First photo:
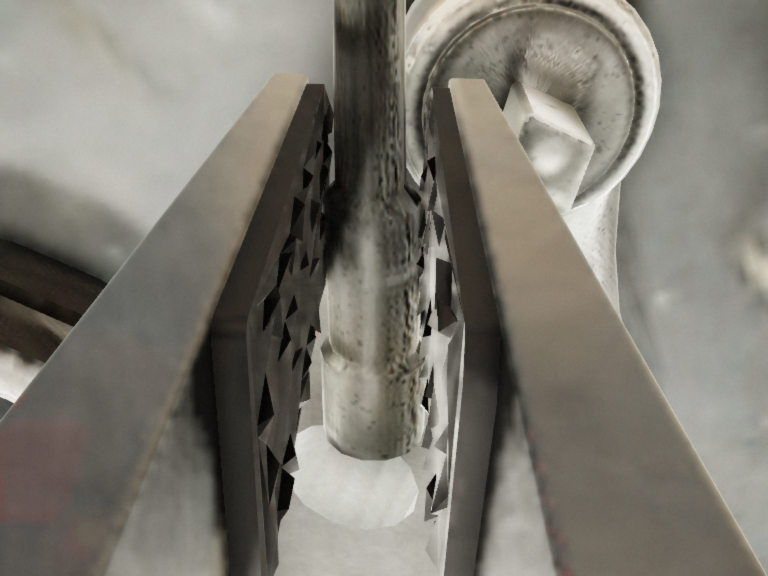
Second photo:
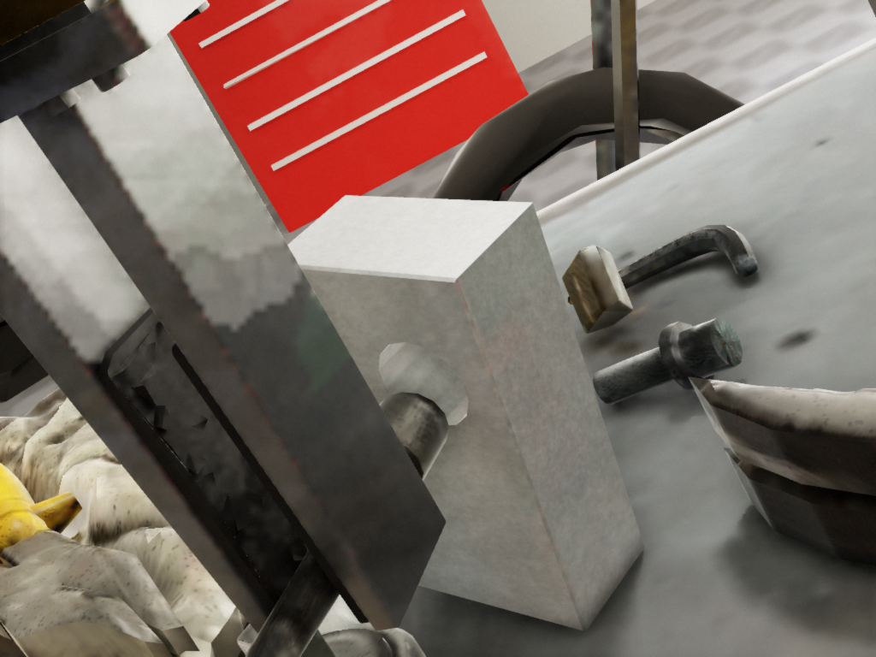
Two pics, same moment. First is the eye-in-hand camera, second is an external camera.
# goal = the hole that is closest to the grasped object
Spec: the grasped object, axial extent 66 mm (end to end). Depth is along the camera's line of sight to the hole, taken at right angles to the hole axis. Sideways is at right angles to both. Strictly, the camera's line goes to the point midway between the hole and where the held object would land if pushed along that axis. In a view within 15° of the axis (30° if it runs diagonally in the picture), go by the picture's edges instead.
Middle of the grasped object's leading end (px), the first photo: (373,427)
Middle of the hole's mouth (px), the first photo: (351,473)
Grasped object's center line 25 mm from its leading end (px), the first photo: (372,271)
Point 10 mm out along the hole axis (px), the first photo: (375,420)
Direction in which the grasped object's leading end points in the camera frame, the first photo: [0.00, 0.84, 0.55]
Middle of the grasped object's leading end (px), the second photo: (412,422)
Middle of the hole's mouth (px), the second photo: (422,384)
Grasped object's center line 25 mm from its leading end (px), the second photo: (359,510)
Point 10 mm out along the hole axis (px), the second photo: (389,420)
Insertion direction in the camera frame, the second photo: [0.56, -0.57, 0.60]
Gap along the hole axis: 5.1 mm
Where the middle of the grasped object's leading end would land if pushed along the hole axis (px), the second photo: (428,404)
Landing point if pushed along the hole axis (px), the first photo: (361,453)
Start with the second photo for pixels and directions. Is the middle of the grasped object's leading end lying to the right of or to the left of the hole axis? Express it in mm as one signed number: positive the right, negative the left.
3.1
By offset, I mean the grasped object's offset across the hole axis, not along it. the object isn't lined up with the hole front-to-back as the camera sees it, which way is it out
back, away from the camera
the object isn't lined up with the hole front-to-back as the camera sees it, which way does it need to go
forward, toward the camera
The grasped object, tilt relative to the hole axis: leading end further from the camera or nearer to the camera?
Further
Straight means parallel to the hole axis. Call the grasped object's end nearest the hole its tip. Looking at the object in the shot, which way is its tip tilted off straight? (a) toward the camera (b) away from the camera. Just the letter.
b
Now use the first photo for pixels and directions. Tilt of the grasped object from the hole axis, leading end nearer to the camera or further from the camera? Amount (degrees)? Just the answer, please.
6.4° further
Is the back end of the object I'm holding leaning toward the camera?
Yes.
